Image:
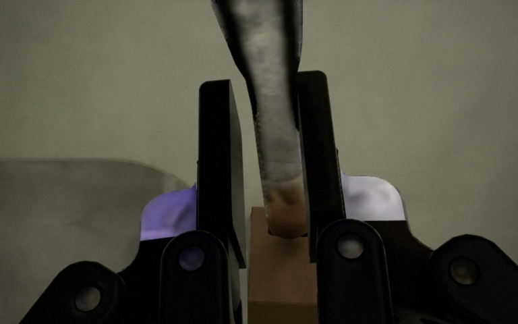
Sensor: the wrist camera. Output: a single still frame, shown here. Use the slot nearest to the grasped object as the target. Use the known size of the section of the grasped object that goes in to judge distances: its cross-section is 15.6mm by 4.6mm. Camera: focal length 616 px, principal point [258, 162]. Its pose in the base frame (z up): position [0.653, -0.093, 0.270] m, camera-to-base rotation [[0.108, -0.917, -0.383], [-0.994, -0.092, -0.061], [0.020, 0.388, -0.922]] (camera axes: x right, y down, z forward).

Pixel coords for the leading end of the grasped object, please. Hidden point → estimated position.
[291, 235]
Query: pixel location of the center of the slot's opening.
[290, 229]
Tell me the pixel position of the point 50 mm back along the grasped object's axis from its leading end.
[284, 183]
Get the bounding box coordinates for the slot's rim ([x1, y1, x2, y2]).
[267, 222, 313, 237]
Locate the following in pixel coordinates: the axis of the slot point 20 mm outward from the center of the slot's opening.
[293, 200]
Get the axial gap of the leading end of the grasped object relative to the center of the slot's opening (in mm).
3.5 mm
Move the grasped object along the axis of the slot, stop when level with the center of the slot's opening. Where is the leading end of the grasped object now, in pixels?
[290, 239]
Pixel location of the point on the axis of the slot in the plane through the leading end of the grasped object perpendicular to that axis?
[291, 224]
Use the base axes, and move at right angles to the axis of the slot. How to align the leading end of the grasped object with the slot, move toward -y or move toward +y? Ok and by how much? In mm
+y, 0.1 mm
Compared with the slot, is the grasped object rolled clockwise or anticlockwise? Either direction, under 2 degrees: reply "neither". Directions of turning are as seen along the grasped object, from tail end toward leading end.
Anticlockwise
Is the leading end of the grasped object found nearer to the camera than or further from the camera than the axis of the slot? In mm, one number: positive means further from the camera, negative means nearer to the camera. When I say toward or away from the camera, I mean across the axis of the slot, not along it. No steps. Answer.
-4.5
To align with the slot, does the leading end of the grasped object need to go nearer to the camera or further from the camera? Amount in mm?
Further, 4.5 mm
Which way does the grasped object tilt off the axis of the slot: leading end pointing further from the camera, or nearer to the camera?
Further
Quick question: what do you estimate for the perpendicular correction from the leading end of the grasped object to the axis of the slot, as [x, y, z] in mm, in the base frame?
[2.2, 0.1, -4.0]
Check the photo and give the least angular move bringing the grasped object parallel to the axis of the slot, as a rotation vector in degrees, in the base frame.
[2, 13, -5]
